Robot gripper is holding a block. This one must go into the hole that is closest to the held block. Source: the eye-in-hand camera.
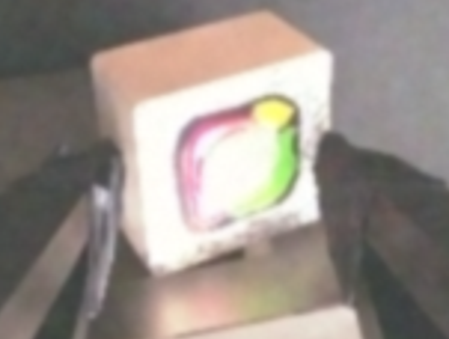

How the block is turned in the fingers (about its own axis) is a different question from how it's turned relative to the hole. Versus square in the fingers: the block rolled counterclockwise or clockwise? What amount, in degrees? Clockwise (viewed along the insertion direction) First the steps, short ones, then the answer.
Across its leading end, its midline runs from (130, 247) to (297, 189)
Square in the fingers, that would run from (123, 221) to (311, 213)
So it's rolled about 26° counterclockwise
Final answer: Counterclockwise, 26°
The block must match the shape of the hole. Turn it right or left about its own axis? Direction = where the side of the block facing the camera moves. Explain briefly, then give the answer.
Across its leading end, its midline runs from (130, 247) to (297, 189)
Matched to the hole, that would run from (124, 233) to (307, 202)
So it's rolled about 14° right
Final answer: Left
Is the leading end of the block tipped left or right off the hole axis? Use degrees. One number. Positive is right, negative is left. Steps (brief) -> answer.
Leading end at (217, 217)
30 mm back along its center line: (212, 83)
If it were straight, that would be at (210, 84)
The difference has a component of 1.6 px right
At about 5.62 px/mm, that's 1.6 / 5.62 = 0.3 mm
Its rear end leans asin(0.3 / 30) = 1° that way, so its leading end points left
Final answer: -1
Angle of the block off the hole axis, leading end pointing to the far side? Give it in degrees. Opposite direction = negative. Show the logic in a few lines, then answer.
Leading end at (217, 217)
30 mm back along its center line: (212, 83)
If it were straight, that would be at (210, 84)
The difference has a component of 1.0 px to the far side
At about 2.79 px/mm, that's 1.0 / 2.79 = 0.4 mm
Its rear end leans asin(0.4 / 30) = 1° that way, so its leading end points to the near side
Final answer: -1
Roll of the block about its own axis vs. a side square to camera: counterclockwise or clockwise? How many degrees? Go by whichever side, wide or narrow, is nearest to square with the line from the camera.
Counterclockwise, 26°
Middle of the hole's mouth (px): (161, 232)
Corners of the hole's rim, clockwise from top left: (57, 213), (242, 181), (275, 253), (65, 293)
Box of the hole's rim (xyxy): [57, 181, 275, 293]
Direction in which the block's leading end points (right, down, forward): [0.05, 0.87, 0.49]
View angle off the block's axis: 52°
